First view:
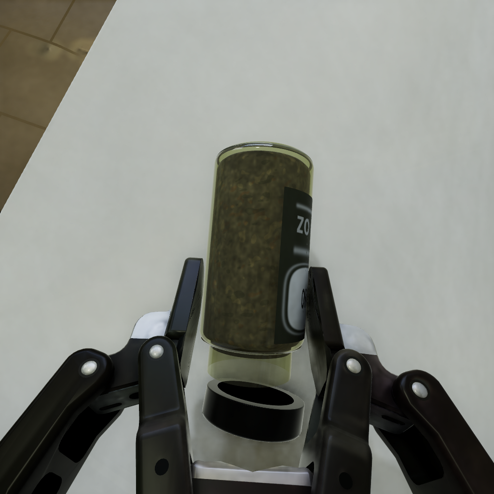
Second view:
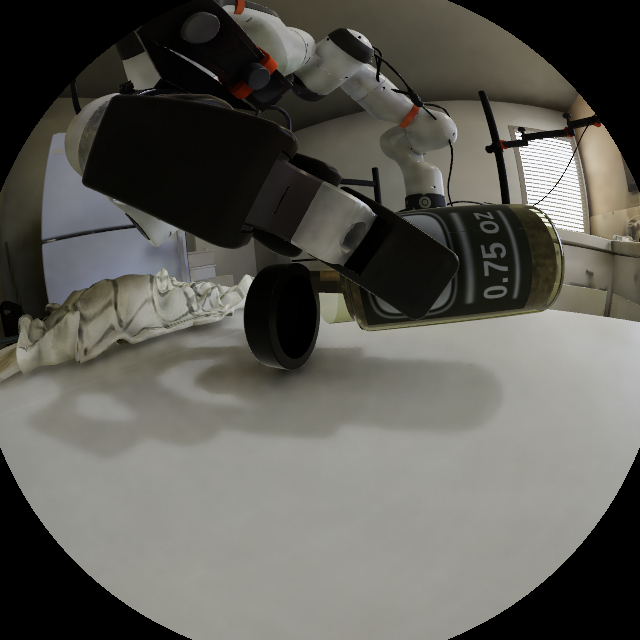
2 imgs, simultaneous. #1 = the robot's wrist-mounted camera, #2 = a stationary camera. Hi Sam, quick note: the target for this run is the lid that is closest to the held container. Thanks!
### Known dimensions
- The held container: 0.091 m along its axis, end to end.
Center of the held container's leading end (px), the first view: [248, 371]
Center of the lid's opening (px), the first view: [255, 391]
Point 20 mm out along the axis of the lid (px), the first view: [262, 346]
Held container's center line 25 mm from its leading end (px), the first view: [253, 310]
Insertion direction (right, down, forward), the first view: [-0.18, 0.96, -0.22]
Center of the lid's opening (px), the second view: [299, 316]
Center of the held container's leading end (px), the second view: [325, 281]
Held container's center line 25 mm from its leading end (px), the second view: [387, 272]
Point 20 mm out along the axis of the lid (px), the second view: [345, 319]
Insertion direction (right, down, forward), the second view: [-0.92, -0.05, 0.39]
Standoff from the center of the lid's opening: 10 mm
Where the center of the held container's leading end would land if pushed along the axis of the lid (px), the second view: [302, 281]
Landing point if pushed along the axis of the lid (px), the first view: [244, 398]
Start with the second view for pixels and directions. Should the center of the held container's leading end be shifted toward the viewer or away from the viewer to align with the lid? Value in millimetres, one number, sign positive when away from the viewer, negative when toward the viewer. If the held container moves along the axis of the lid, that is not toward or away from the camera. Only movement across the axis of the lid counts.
-2
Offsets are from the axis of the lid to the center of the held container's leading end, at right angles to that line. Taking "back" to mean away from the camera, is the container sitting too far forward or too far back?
too far back
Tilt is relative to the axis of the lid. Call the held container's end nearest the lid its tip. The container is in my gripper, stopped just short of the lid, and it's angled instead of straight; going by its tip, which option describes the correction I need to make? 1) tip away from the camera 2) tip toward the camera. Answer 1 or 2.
1
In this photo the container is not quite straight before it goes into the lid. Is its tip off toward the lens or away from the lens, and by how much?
Toward the lens, 4°
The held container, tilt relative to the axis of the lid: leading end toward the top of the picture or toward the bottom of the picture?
Down
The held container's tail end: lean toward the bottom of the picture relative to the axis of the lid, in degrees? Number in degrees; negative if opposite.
-9
